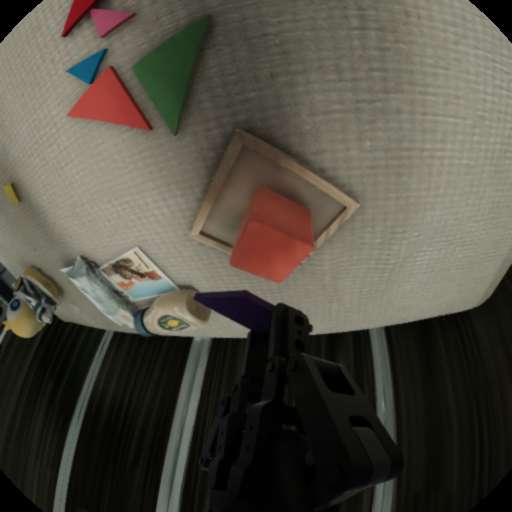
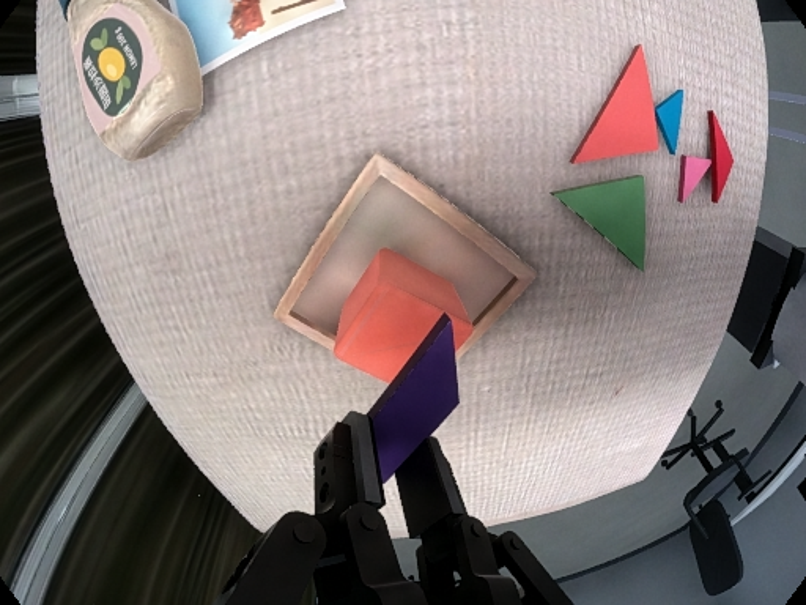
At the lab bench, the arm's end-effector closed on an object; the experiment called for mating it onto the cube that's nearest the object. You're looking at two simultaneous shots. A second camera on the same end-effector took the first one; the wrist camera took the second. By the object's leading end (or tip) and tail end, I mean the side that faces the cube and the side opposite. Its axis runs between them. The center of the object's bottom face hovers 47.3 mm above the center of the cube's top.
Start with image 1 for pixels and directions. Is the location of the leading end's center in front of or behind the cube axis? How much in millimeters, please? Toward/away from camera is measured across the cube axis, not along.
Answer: behind, 1 mm
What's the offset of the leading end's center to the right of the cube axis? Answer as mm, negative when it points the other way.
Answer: -6
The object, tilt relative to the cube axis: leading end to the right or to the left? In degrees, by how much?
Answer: right, 6.1°
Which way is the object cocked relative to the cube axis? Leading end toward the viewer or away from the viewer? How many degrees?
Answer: away, 10.4°
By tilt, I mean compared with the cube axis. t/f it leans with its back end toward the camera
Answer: true
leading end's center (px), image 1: [254, 310]
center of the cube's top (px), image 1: [268, 257]
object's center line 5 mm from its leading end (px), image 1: [252, 316]
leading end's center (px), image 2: [407, 408]
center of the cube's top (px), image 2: [402, 345]
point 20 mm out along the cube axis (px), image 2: [404, 372]
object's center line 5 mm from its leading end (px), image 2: [411, 417]
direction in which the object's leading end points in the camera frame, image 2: [-0.23, -0.41, 0.88]
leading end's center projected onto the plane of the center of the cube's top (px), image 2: [402, 335]
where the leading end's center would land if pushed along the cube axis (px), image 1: [260, 257]
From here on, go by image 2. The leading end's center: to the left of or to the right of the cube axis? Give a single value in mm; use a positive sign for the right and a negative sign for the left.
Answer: 0
